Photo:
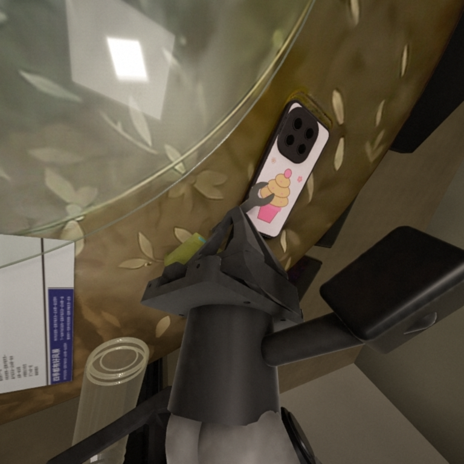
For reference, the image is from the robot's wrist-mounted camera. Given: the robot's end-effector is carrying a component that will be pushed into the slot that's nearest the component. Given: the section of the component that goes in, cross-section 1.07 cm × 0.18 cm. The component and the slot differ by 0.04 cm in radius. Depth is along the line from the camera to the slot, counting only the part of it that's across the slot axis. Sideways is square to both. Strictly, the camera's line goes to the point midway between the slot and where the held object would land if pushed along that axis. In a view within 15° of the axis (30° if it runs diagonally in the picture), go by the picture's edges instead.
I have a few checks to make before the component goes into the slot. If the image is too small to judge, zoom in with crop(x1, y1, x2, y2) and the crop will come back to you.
crop(160, 190, 260, 290)
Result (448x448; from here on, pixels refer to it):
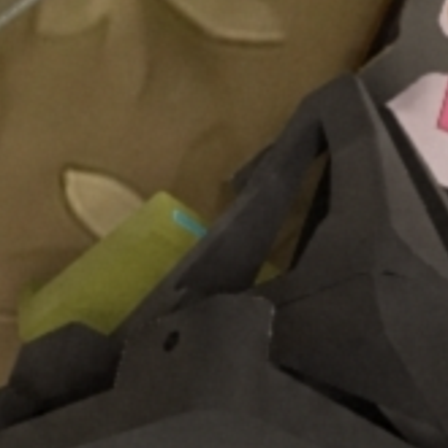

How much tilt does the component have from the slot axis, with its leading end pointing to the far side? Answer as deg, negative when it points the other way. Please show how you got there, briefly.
Leading end at (237, 192)
50 mm back along its center line: (395, 68)
If it were straight, that would be at (391, 73)
The difference has a component of 7.7 px to the far side
At about 1.26 px/mm, that's 7.7 / 1.26 = 6.1 mm
Its back end leans asin(6.1 / 50) = 7° that way, so its leading end points to the near side
=> -7

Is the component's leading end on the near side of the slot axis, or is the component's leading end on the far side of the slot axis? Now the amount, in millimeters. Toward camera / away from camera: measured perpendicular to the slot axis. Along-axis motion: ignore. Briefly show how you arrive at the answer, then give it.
Leading end at (237, 192), slot at (194, 227)
Gap along the axis ≈ 11.3 mm
Pushed straight in, it lands at (207, 216)
Its miss has a component of 17.3 px to the far side
Scale that way ≈ 2.25 px/mm
Offset = 17.3 / 2.25 = 7.7 mm
=> Far side, 7.7 mm

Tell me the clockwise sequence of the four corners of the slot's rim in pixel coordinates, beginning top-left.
(176, 211), (212, 235), (211, 243), (175, 219)

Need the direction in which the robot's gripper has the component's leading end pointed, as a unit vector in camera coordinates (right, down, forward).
[-0.76, 0.57, 0.32]
